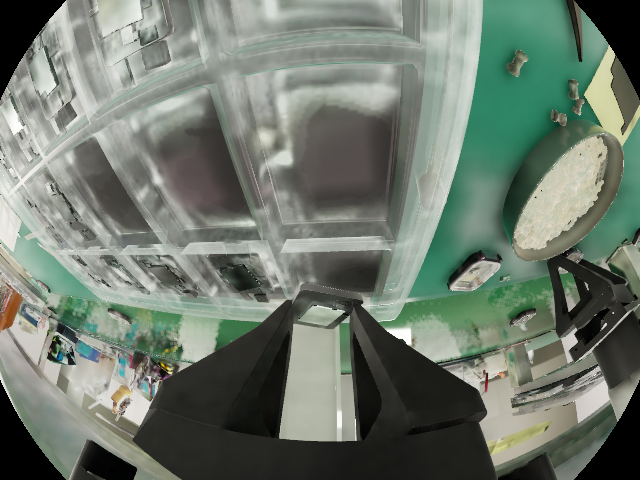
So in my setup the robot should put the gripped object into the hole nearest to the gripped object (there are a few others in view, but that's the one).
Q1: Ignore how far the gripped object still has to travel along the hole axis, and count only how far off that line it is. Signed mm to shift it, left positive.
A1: -9 mm
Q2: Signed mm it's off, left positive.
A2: 9 mm
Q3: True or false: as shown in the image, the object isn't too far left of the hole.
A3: False
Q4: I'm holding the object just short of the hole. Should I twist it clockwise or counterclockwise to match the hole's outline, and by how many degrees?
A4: Counterclockwise, 24 degrees.
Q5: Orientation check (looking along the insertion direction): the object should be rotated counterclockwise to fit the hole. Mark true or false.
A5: True
